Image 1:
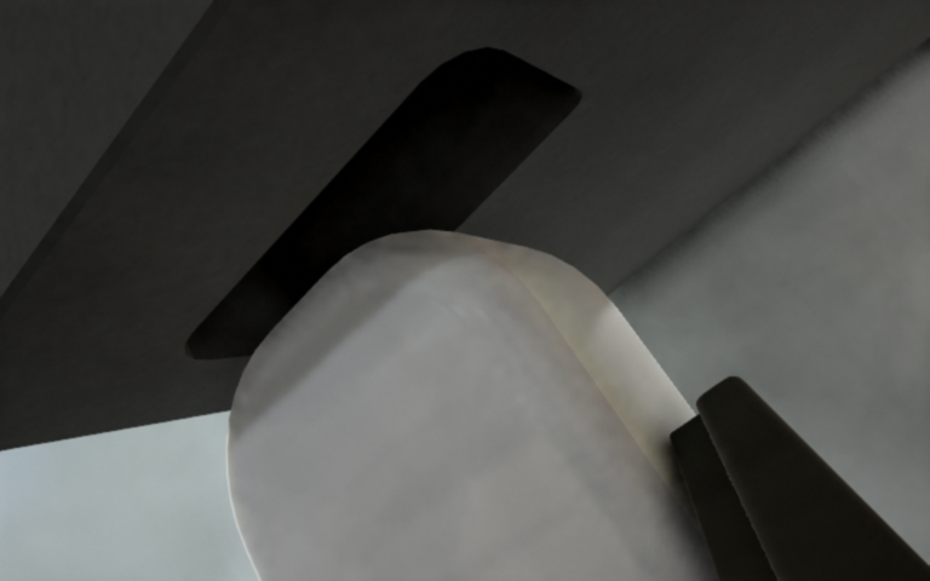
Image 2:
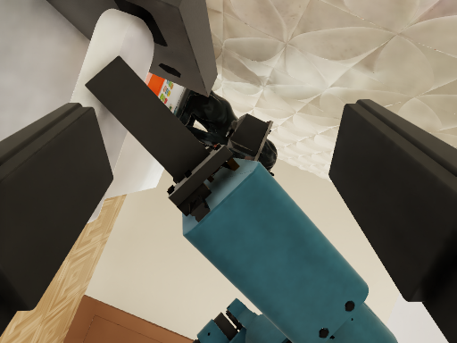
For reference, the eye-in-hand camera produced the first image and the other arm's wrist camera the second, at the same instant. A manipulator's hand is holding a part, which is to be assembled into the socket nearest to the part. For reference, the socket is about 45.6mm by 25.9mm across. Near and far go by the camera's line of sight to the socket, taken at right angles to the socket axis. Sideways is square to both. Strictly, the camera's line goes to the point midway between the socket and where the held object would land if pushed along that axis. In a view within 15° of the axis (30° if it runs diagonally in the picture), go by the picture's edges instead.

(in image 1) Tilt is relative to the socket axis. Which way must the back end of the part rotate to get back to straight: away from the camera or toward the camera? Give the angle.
Away from the camera, 4°
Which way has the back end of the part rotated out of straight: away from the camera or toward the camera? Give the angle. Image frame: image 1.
Toward the camera, 4°
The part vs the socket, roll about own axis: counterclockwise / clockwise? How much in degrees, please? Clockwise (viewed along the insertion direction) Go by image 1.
Clockwise, 1 deg
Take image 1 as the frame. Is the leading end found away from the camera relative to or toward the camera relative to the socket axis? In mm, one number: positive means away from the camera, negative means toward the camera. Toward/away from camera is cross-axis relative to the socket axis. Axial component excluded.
+4.7
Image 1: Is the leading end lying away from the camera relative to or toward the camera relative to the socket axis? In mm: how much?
Away, 4.7 mm
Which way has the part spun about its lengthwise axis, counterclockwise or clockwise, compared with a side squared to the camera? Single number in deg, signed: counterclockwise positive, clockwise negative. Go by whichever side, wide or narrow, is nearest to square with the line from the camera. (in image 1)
+33
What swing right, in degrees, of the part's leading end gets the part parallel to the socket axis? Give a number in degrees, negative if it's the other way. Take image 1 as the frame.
0
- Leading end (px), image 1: (351, 299)
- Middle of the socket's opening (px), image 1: (383, 228)
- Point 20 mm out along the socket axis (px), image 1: (485, 389)
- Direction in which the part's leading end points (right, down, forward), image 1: [-0.51, -0.78, 0.37]
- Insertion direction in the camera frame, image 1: [-0.52, -0.79, 0.31]
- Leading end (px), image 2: (135, 21)
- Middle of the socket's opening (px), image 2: (142, 24)
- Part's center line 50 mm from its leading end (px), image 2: (108, 98)
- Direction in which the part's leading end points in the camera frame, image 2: [0.33, -0.94, -0.03]
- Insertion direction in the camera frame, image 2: [0.39, -0.92, 0.00]
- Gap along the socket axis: 3.0 mm
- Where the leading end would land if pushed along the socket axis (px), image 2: (137, 16)
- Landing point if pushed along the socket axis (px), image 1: (338, 277)
